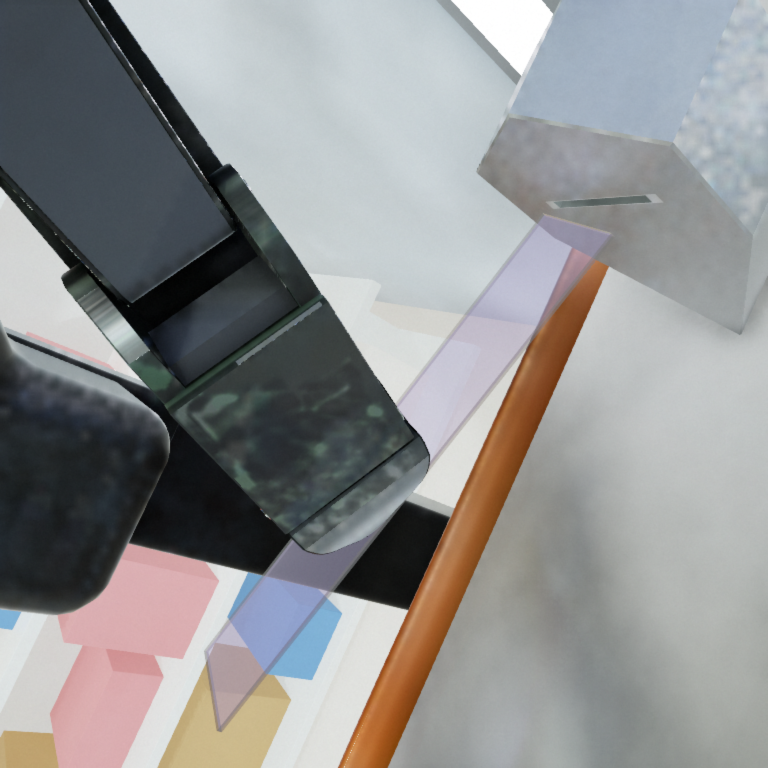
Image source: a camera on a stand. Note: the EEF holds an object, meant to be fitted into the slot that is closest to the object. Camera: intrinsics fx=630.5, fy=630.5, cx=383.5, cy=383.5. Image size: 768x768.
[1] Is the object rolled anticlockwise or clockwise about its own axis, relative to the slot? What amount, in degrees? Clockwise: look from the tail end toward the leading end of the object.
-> 1° anticlockwise
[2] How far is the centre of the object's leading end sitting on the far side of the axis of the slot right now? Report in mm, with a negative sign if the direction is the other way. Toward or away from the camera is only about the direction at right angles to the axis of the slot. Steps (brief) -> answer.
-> Leading end at [576, 224], slot at [599, 202]
Gap along the axis ≈ 7.4 mm
Pushed straight in, it lands at [588, 198]
Its miss has a component of 0.1 px further from the camera
Scale that way ≈ 1.76 px/mm
Offset = 0.1 / 1.76 = 0.1 mm
So: 0.1
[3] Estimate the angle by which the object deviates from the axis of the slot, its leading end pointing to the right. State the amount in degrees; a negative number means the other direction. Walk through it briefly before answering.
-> Leading end at [576, 224]
50 mm back along its center line: [454, 379]
If it were straight, that would be at [493, 402]
The difference has a component of 46.0 px to the left
At about 3.94 px/mm, that's 46.0 / 3.94 = 11.7 mm
Its tail end leans asin(11.7 / 50) = 14° that way, so its leading end points to the right
So: 14
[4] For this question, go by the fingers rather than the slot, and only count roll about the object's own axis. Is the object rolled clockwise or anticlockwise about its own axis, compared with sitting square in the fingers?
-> anticlockwise
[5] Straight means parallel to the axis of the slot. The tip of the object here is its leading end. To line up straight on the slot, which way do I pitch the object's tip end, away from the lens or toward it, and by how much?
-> Away from the lens, 7°
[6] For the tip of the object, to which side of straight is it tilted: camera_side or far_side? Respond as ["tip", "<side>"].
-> ["tip", "camera_side"]
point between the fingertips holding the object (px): [366, 493]
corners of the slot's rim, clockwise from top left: [553, 201], [645, 195], [652, 202], [559, 207]
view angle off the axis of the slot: 65°
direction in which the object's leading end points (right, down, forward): [0.61, -0.79, -0.11]
